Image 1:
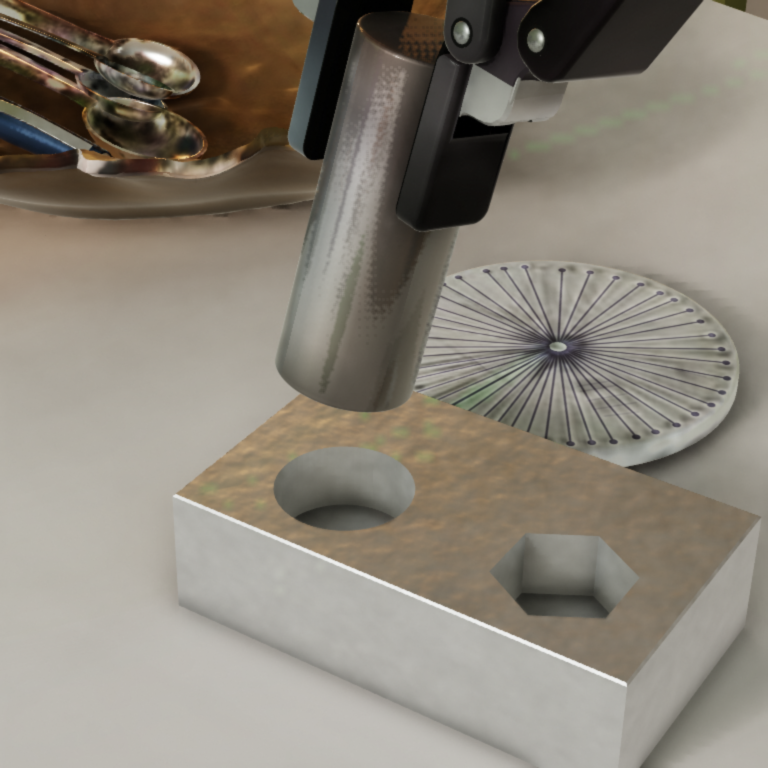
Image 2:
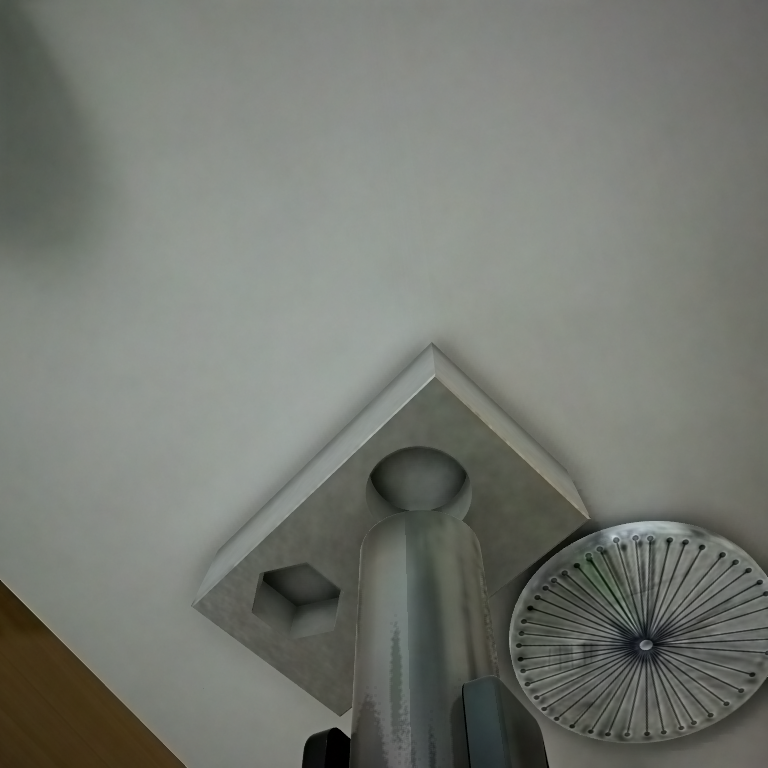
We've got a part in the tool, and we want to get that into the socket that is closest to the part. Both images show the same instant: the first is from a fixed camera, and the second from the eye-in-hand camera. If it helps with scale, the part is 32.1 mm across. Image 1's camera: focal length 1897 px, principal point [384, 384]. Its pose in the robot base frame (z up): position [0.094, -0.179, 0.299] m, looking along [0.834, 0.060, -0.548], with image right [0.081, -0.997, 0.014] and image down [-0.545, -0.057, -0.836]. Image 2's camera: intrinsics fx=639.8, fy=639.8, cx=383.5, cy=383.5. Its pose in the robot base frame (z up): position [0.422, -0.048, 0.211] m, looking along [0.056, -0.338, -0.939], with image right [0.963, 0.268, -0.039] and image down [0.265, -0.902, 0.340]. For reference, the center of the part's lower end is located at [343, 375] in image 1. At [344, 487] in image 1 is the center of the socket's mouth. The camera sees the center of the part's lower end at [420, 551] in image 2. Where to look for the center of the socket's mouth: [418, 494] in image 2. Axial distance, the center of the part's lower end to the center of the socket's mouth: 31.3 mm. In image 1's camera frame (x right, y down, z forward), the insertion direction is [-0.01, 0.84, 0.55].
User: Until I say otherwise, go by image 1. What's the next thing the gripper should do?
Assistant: Tilt the part's back end 13° to the left and 4° toward the viewer, pivoting on its leading end. Then slide it straight in.
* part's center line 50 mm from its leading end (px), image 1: [396, 176]
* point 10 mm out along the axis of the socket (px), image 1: [344, 452]
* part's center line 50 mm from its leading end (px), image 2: [429, 741]
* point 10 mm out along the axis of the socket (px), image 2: [418, 511]
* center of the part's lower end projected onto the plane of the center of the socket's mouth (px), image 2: [418, 493]
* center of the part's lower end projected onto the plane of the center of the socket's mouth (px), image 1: [343, 487]
